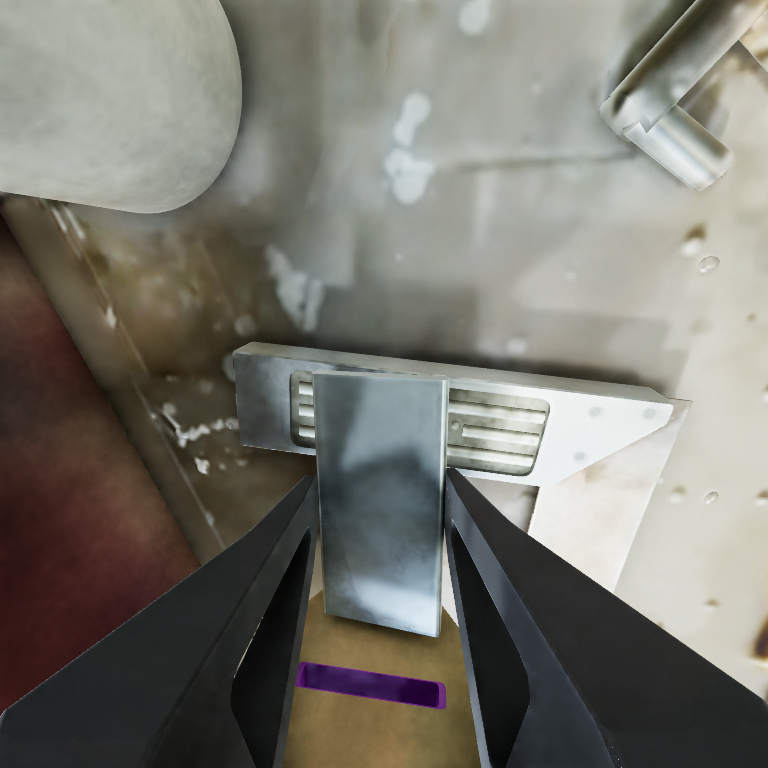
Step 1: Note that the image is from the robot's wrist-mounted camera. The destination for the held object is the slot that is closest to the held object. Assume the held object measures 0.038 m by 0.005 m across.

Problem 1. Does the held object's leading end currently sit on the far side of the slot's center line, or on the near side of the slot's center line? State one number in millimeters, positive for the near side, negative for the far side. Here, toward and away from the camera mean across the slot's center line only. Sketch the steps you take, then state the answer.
Leading end at (381, 618), slot at (369, 684)
Gap along the axis ≈ 5.0 mm
Pushed straight in, it lands at (380, 630)
Its miss has a component of 54.7 px to the far side
Scale that way ≈ 3.26 px/mm
Offset = 54.7 / 3.26 = 16.8 mm
=> -16.8
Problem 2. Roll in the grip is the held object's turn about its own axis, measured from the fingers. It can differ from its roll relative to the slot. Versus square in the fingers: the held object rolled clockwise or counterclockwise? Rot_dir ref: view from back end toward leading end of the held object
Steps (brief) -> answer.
Across its leading end, its midline runs from (326, 606) to (440, 631)
Square in the fingers, that would run from (321, 619) to (440, 617)
So it's rolled about 15° clockwise
=> clockwise
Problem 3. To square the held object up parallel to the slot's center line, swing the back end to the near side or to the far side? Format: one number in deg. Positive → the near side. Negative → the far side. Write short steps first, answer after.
If it were straight, the held object would be seen about 40° from end-on
It's seen about 45° from end-on
Its back end leans 45 - 40 = 5° to the far side, so its leading end points to the near side
=> 5
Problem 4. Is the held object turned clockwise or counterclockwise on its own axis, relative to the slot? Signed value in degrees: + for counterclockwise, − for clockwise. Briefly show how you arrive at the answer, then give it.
Across its leading end, its midline runs from (326, 606) to (440, 631)
Matched to the slot, that would run from (323, 613) to (440, 623)
So it's rolled about 8° clockwise
=> -8
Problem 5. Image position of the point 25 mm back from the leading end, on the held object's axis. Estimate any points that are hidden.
(380, 550)
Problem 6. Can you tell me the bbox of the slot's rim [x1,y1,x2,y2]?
[298, 662, 439, 707]
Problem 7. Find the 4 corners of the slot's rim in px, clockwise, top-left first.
(305, 662), (438, 683), (439, 707), (298, 685)
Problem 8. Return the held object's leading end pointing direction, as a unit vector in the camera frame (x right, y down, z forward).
[0.01, 0.97, 0.23]
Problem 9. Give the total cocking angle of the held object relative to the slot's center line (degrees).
6
